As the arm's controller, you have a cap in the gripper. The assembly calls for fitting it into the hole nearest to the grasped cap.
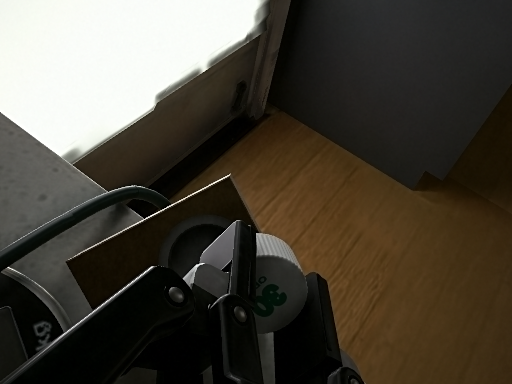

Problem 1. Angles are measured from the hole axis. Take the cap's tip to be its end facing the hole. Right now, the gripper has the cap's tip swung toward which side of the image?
Left

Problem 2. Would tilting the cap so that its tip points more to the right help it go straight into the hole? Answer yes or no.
yes

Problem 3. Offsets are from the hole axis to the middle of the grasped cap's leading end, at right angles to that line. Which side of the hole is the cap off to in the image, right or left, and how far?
Right, 19 mm

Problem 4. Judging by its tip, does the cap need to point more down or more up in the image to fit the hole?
down

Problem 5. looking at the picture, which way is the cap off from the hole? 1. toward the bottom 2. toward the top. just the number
2

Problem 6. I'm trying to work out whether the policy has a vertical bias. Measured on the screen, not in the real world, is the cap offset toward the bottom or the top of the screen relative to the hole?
Top
